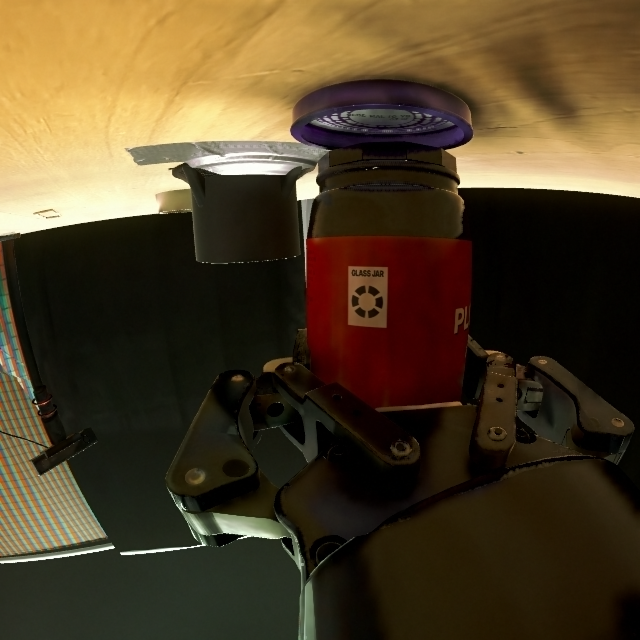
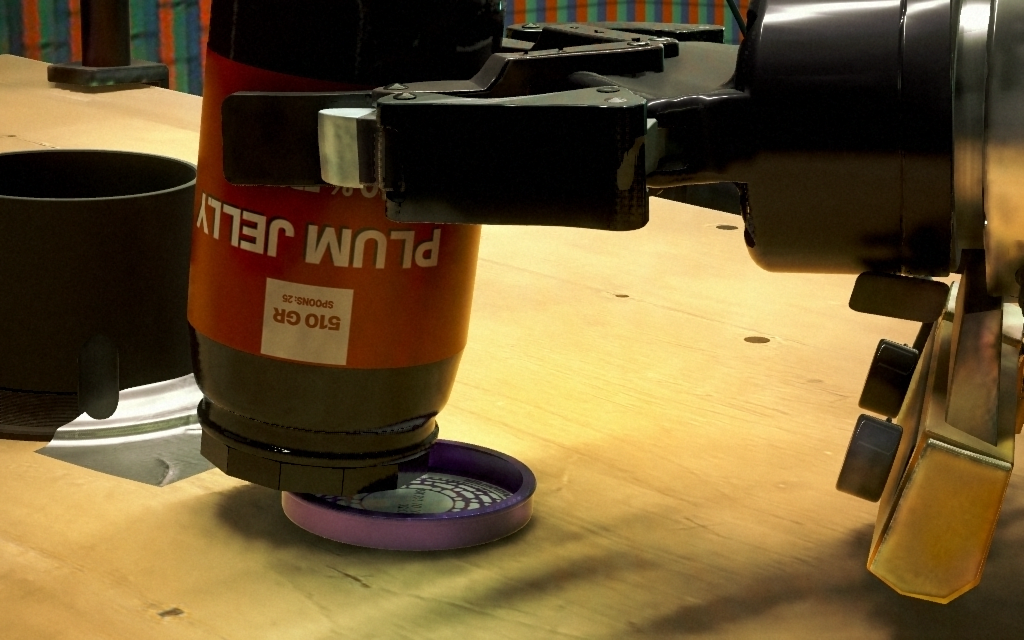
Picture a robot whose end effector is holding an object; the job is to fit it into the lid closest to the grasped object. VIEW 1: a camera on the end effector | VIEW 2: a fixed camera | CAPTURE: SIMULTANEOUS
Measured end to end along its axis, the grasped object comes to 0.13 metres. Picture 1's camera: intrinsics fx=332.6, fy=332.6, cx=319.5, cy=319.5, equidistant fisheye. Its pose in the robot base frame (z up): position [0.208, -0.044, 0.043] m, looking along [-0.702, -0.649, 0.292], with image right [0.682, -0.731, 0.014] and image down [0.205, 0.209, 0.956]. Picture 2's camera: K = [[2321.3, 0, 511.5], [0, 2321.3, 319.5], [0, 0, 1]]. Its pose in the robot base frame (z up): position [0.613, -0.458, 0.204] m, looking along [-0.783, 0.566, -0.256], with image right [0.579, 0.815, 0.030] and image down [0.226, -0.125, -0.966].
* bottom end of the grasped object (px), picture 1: [387, 160]
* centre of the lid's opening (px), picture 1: [381, 134]
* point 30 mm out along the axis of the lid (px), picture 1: [382, 213]
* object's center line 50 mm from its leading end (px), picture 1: [388, 273]
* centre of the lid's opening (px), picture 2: [408, 476]
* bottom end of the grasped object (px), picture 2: [315, 455]
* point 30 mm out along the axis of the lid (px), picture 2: [410, 365]
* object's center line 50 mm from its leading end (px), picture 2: [333, 269]
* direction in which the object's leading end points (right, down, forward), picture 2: [-0.12, 0.96, 0.27]
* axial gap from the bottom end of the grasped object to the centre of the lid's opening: 5.6 mm
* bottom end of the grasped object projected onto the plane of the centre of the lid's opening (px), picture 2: [315, 475]
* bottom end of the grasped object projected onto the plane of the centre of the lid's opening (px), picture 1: [386, 148]

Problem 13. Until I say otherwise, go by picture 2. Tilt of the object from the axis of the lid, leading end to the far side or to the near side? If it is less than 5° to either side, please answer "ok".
ok

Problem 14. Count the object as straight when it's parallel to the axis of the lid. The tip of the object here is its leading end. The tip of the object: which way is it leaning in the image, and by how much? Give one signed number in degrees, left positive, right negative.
5°
